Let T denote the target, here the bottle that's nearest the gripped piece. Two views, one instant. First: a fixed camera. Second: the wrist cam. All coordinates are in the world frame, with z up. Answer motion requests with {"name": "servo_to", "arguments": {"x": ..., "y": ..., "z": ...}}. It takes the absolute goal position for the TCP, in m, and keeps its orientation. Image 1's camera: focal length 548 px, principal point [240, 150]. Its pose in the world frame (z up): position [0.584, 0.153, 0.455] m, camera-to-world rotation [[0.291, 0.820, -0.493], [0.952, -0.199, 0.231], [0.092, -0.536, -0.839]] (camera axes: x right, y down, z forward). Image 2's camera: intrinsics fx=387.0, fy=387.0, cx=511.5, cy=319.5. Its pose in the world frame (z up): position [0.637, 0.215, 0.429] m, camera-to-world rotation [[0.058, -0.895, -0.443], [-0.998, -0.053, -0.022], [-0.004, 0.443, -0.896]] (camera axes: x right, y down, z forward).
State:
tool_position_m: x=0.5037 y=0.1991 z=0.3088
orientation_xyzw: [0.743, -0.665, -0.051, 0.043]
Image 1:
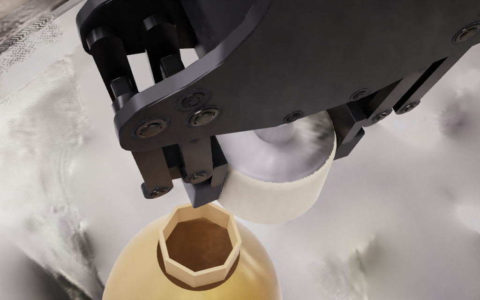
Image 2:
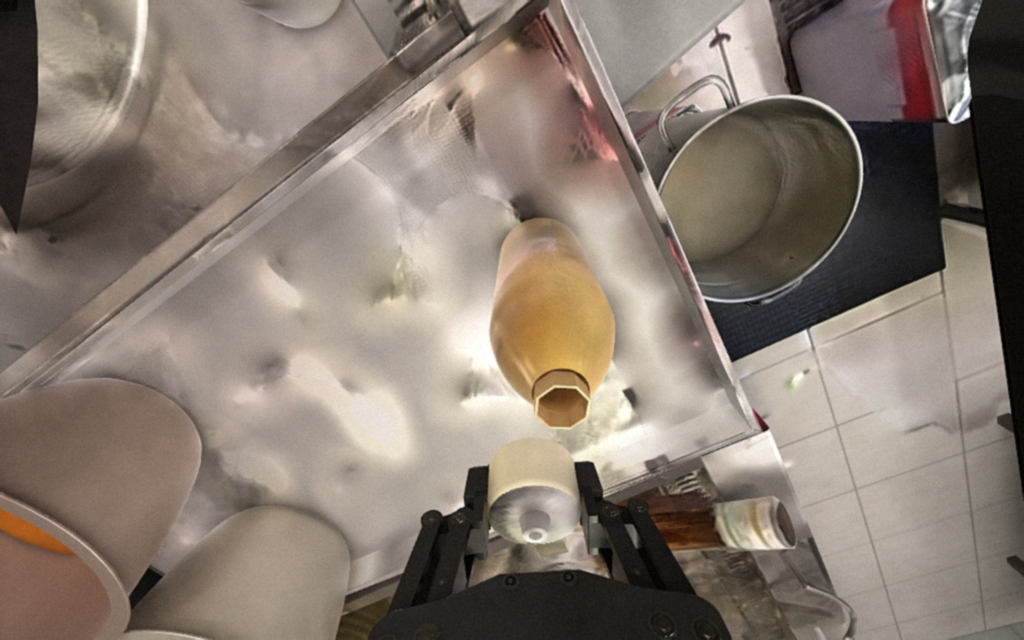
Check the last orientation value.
[0.743, -0.665, -0.051, 0.043]
